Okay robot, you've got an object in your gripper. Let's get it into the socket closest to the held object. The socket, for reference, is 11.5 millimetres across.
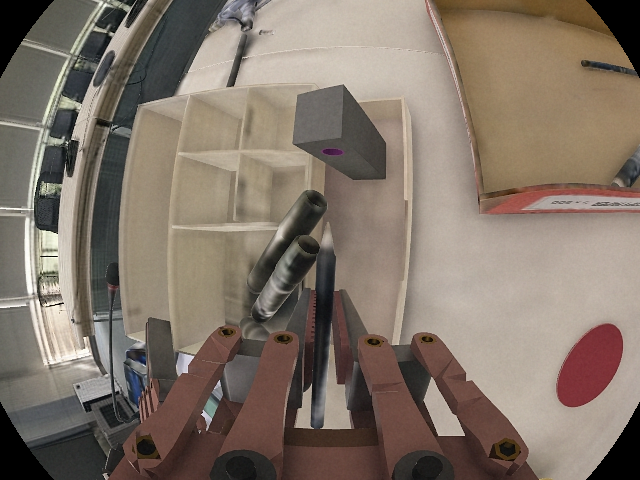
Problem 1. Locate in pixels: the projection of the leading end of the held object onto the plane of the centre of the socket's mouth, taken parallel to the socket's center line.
[332, 150]
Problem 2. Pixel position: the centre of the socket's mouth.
[332, 152]
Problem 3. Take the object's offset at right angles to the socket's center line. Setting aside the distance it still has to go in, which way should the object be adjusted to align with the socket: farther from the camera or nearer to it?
Farther
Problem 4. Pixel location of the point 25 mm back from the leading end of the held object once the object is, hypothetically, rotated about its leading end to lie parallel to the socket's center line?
[325, 267]
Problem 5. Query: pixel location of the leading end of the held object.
[328, 221]
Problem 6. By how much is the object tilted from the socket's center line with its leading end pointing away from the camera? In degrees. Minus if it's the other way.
-1
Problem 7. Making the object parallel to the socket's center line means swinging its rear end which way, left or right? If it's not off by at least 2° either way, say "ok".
ok
